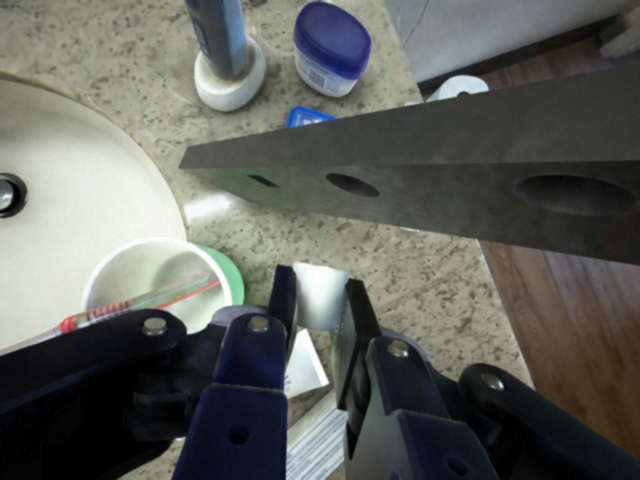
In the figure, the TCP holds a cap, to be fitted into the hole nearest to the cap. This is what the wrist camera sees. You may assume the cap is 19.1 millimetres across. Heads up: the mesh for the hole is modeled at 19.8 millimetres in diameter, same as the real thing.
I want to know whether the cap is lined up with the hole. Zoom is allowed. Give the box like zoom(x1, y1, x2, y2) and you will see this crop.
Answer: zoom(240, 90, 460, 310)
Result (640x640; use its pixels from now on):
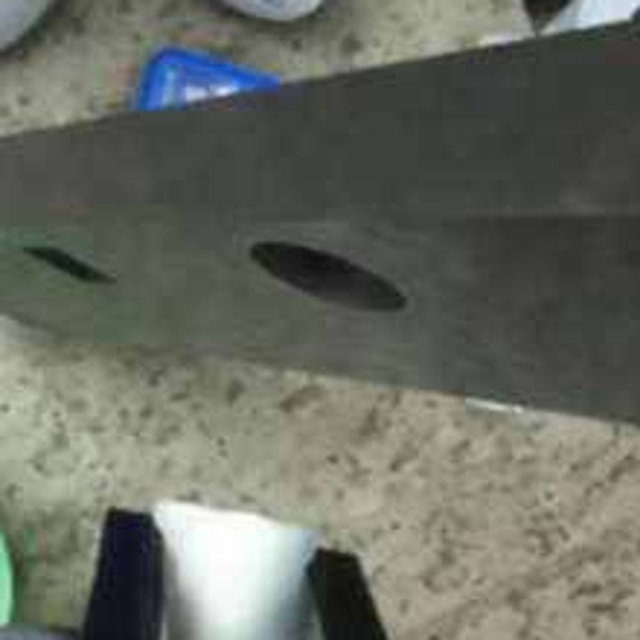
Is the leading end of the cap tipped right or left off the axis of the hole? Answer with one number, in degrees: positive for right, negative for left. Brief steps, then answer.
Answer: Leading end at [237, 515]
10 mm back along its center line: [222, 602]
If it were straight, that would be at [206, 598]
The difference has a component of 16.1 px right
At about 8.9 px/mm, that's 16.1 / 8.9 = 1.8 mm
Its back end leans asin(1.8 / 10) = 10° that way, so its leading end points left
Answer: -10
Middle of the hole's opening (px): [327, 278]
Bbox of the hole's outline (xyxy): [249, 241, 406, 312]
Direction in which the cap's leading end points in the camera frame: [0.18, -0.98, 0.11]
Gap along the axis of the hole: 29.9 mm
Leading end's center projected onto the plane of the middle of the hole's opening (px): [329, 273]
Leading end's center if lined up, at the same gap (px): [238, 515]
